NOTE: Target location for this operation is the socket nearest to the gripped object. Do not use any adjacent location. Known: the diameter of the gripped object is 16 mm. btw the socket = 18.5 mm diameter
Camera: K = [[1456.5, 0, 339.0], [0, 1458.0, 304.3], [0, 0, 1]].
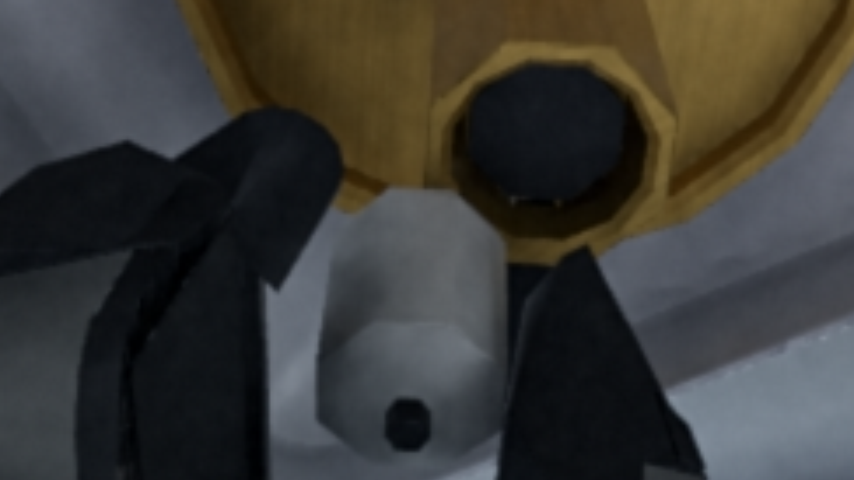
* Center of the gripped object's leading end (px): (419, 249)
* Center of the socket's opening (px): (548, 159)
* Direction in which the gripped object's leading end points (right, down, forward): [0.08, -0.60, 0.79]
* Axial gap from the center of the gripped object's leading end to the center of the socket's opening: 2 mm
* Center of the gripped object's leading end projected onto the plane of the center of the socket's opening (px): (420, 241)
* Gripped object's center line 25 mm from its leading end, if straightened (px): (410, 401)

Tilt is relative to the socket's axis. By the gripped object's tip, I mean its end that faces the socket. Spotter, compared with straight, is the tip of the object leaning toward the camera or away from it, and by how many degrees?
Toward the camera, 5°

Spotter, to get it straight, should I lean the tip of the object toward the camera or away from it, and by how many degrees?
Away from the camera, 5°

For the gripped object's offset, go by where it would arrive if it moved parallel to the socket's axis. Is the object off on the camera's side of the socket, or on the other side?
the other side

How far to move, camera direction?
8 mm toward the camera.

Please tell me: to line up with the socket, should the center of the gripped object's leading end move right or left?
Right
